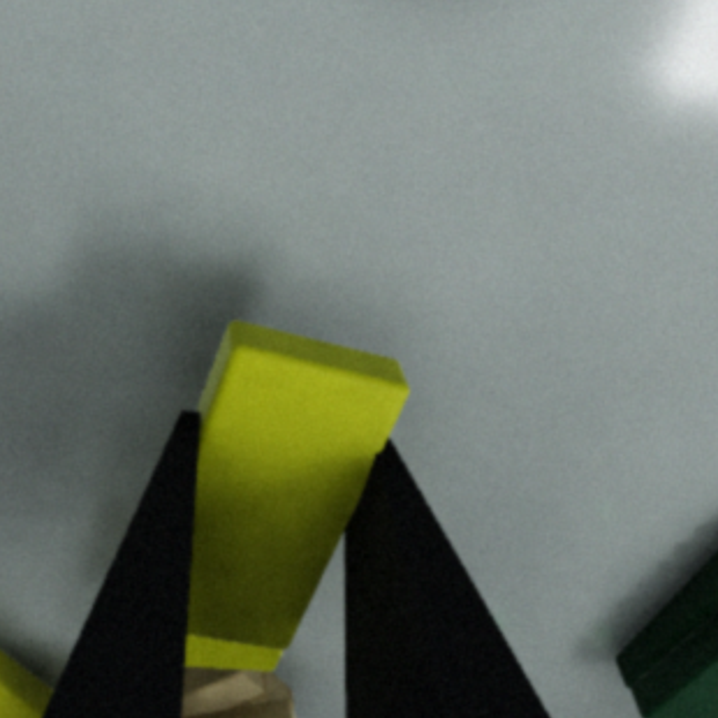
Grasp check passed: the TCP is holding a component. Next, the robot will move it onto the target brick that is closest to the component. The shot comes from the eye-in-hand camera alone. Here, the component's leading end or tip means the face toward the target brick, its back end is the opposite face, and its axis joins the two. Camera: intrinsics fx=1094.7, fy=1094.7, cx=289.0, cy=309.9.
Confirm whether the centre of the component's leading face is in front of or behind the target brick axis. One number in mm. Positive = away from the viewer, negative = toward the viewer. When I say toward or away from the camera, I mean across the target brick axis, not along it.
-29.1
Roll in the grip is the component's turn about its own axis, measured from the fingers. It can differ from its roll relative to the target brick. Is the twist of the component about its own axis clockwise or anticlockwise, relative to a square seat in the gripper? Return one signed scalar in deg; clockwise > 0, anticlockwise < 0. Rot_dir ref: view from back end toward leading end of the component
6
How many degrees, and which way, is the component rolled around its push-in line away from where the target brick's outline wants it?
6° clockwise.
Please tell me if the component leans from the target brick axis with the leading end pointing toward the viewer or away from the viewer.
away
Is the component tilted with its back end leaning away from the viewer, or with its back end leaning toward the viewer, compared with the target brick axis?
toward
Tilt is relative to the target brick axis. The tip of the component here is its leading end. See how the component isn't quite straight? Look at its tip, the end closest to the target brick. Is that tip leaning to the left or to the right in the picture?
Left
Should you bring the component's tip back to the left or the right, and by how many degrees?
The right, 2°
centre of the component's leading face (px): [258, 478]
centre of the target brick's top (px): [240, 587]
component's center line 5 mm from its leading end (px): [262, 504]
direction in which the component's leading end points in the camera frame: [-0.13, -0.49, 0.86]
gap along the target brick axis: 5.7 mm
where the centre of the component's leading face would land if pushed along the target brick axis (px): [254, 444]
